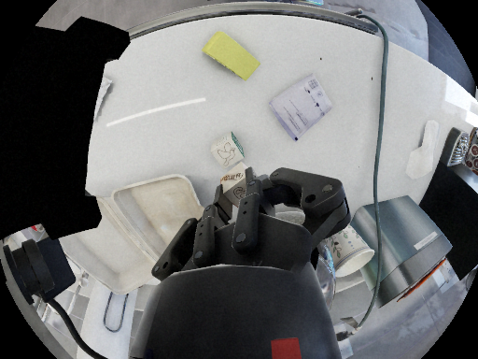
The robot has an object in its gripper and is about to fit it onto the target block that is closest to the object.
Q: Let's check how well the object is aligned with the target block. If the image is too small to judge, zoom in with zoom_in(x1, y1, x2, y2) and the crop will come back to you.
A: zoom_in(190, 100, 290, 200)
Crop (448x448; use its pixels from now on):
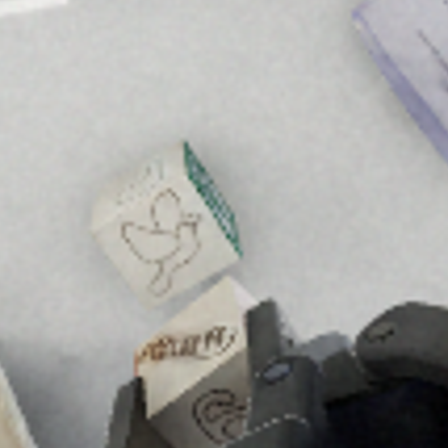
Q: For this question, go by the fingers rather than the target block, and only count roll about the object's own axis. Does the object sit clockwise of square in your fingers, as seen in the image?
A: No
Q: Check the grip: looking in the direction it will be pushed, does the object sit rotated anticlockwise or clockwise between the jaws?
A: It sits rotated anticlockwise between the jaws.
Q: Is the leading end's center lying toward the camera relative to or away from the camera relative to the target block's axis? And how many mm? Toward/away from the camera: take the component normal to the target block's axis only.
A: 16 mm away
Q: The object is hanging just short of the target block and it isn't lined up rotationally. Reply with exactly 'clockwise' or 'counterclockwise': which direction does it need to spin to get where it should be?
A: clockwise
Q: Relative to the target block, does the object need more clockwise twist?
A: Yes.
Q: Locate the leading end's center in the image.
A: [217, 347]
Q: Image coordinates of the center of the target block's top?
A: [166, 245]
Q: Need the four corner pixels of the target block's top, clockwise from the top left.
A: [87, 231], [188, 171], [244, 259], [147, 313]
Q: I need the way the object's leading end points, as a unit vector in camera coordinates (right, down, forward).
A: [-0.12, -0.59, 0.80]
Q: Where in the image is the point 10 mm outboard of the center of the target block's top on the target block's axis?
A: [167, 261]
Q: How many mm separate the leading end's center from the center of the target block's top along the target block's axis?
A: Can't tell exactly at this size: probably 21 to 44 mm. A closer look would settle it.
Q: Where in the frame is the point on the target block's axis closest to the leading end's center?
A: [170, 297]
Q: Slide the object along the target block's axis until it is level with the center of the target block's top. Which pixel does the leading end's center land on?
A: [209, 291]
